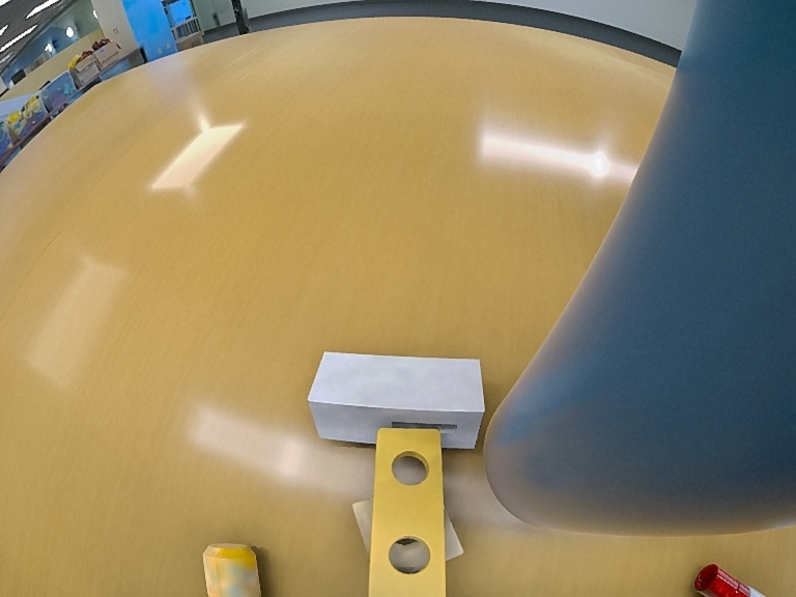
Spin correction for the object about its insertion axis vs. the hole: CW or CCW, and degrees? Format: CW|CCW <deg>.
CCW 7.2
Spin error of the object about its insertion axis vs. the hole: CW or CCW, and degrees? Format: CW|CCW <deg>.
CW 7.2
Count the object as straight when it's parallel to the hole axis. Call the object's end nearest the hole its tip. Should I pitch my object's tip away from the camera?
Yes.
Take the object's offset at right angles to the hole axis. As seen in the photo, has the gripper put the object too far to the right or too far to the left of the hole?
It has put it too far to the left.
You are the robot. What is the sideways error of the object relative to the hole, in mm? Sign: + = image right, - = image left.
-5 mm
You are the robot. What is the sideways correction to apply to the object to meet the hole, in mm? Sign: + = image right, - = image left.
+5 mm
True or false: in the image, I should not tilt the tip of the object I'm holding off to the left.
True
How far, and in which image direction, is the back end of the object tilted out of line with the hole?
3.6° to the right
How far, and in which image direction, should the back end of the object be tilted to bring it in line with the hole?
3.6° to the left
